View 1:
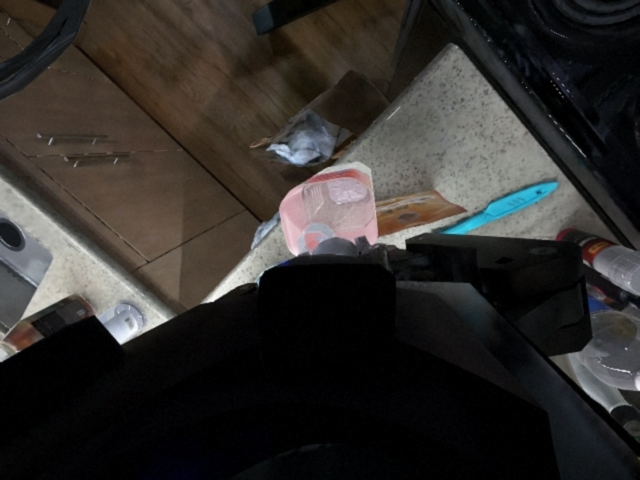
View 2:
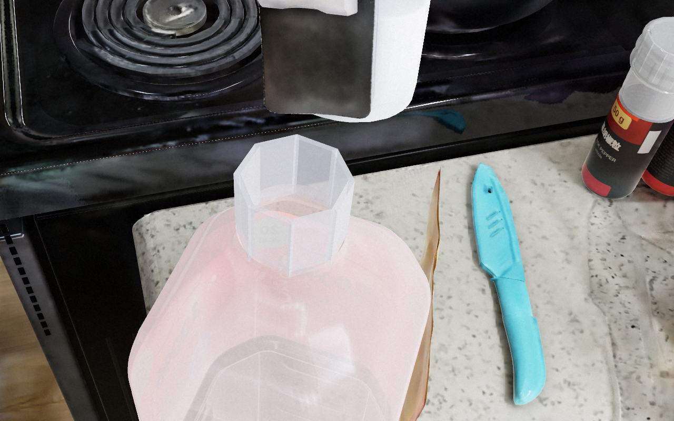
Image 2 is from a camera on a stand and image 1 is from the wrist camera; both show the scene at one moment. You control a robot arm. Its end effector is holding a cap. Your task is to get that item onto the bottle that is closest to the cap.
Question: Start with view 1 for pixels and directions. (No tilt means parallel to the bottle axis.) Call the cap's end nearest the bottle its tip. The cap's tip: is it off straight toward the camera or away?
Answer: Away, by 3°.

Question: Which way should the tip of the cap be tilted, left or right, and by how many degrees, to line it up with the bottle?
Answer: Right, 8 degrees

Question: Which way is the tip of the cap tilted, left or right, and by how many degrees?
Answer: Left, 8 degrees

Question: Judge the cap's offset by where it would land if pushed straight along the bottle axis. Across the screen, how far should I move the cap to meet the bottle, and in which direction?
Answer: 16.8 mm to the left

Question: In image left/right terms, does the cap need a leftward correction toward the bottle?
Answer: Yes

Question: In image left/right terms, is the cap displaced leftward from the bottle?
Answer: No
